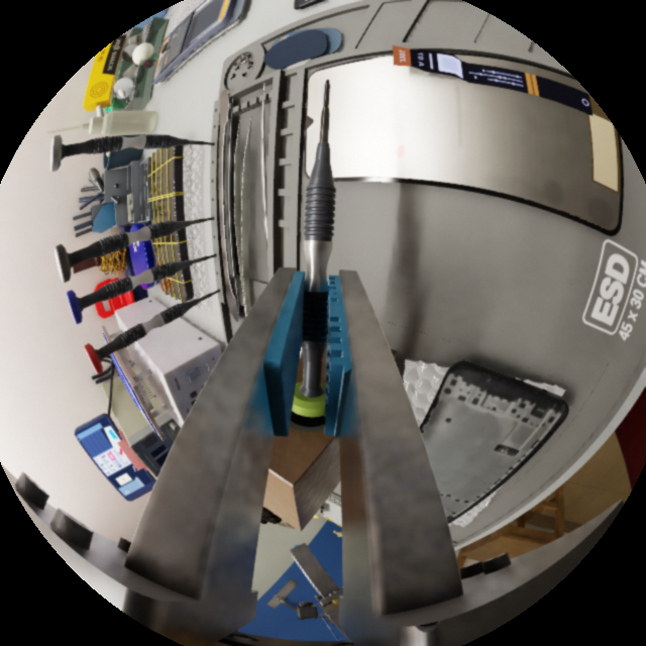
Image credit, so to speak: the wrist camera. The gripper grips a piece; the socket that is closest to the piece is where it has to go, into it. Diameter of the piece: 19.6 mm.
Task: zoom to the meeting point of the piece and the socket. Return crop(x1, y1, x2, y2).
crop(130, 230, 420, 520)
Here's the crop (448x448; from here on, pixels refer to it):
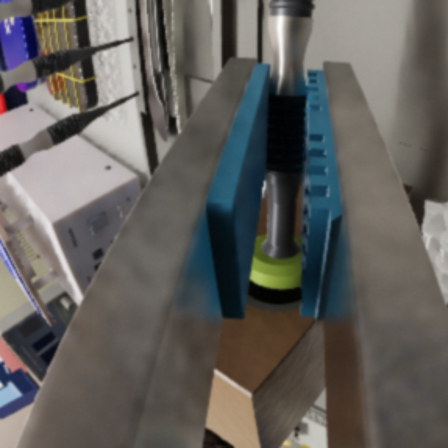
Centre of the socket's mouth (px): (278, 272)
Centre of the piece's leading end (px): (280, 267)
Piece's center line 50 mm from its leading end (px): (288, 60)
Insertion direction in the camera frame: [-0.03, 0.89, 0.46]
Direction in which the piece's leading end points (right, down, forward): [-0.05, 0.96, 0.28]
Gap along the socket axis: 1.9 mm
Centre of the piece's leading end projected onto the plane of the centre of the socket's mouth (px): (280, 272)
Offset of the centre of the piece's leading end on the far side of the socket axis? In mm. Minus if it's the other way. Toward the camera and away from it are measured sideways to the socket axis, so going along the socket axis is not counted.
0.3
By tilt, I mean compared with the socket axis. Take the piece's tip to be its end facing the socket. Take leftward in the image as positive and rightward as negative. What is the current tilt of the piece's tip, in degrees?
1.6°
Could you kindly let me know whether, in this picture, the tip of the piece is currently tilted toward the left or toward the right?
The tip is tilted toward the left.
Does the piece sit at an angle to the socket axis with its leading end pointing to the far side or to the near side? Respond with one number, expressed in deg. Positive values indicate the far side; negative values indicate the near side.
-11.0
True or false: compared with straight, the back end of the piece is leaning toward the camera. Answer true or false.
false
